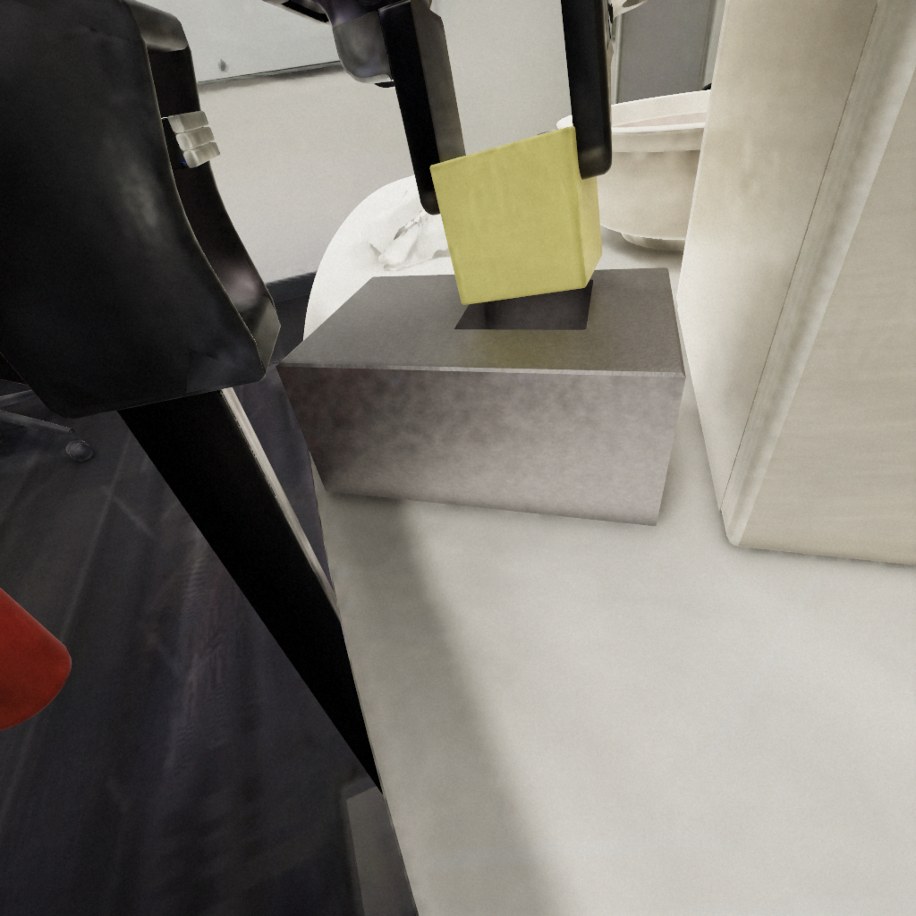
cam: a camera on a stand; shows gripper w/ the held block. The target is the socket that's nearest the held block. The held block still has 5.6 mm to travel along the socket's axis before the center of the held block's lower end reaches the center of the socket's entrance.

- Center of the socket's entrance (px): [527, 303]
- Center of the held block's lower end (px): [534, 279]
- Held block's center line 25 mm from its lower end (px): [518, 167]
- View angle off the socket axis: 68 deg
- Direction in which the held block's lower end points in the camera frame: [0.23, 0.83, 0.50]
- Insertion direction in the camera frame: [0.12, 0.77, 0.63]
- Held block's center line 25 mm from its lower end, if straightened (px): [532, 166]
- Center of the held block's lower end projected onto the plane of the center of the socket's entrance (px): [535, 301]

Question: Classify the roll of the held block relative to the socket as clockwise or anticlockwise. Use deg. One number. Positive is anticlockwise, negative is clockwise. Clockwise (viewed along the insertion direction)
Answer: -4

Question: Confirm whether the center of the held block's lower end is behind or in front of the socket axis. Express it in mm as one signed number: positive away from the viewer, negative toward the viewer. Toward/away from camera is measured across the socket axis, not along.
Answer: 0.8

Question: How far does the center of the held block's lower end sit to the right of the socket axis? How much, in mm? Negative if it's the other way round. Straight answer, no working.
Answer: 2.0

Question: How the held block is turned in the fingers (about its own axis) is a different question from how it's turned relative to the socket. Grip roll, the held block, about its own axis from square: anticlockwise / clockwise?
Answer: Clockwise

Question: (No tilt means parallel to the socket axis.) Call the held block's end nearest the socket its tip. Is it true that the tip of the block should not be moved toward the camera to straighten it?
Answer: Yes

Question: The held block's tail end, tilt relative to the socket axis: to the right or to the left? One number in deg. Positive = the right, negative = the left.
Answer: -7

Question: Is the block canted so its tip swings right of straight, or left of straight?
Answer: Right
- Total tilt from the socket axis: 10 deg
